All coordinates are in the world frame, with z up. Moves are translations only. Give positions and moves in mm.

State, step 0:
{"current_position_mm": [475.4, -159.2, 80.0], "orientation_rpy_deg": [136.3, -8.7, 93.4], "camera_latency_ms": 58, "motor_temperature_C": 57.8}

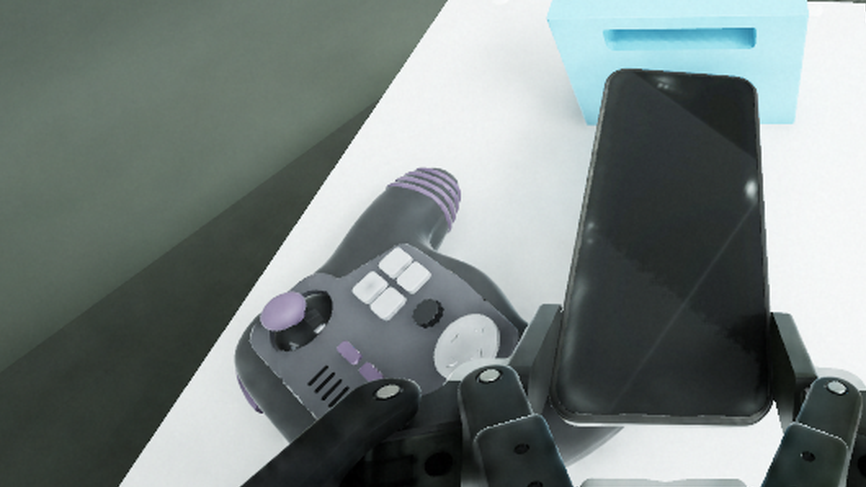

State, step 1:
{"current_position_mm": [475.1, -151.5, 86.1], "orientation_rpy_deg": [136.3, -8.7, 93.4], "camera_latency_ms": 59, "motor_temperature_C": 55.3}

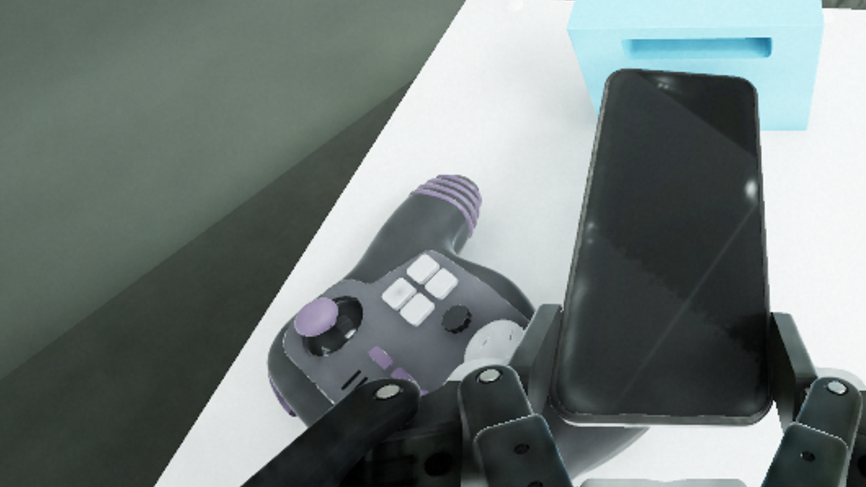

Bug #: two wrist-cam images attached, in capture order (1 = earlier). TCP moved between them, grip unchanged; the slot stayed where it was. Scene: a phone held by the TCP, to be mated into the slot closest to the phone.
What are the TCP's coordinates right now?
[475.1, -151.5, 86.1]
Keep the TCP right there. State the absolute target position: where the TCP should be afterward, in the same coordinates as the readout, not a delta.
[475.1, -151.5, 86.1]
